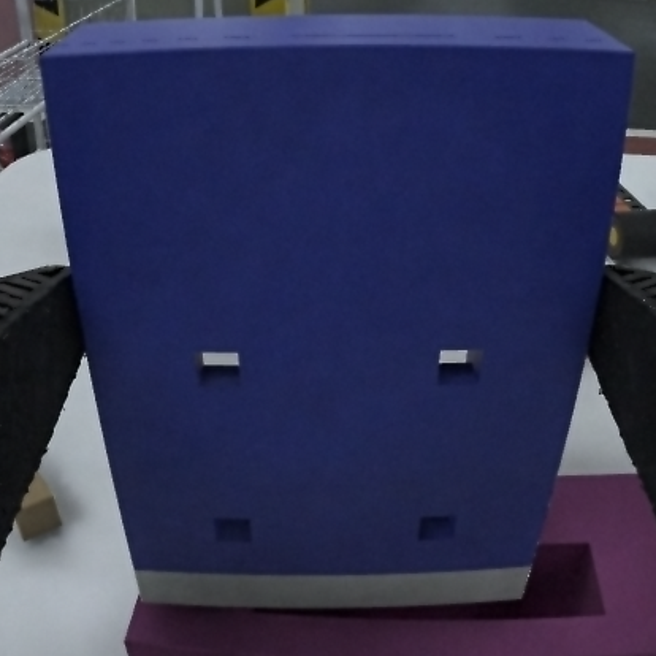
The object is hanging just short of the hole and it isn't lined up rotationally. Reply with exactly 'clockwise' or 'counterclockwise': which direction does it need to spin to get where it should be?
clockwise
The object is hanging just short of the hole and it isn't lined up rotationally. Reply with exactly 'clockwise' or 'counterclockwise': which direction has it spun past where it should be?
counterclockwise
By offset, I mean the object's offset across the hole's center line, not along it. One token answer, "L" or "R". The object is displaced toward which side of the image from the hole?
L
